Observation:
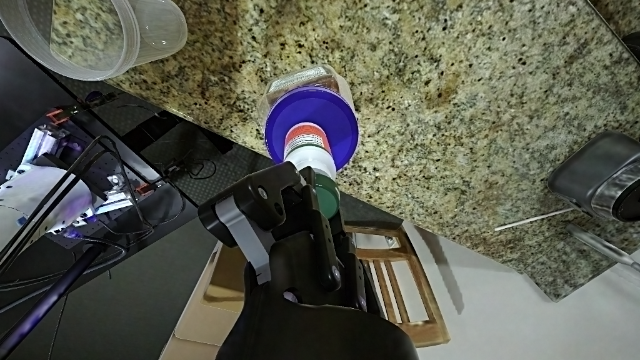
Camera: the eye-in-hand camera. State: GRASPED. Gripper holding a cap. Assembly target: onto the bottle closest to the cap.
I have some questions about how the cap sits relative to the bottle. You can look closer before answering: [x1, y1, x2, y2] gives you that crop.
[260, 140, 360, 240]
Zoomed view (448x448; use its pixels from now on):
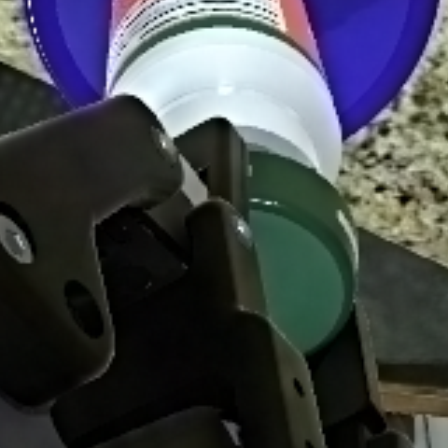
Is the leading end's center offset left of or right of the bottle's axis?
Right
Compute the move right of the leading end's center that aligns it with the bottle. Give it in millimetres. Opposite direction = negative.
-3.8
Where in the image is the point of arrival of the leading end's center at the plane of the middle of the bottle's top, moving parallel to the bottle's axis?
[249, 210]
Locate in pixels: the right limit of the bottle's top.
[327, 199]
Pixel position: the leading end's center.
[253, 239]
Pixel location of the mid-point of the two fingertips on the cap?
[249, 235]
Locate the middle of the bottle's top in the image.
[229, 211]
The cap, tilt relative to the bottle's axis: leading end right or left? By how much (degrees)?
Right, 10 deg
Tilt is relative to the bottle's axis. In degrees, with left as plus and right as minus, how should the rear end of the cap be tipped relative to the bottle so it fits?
-10°
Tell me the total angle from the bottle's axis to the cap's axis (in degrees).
10 deg
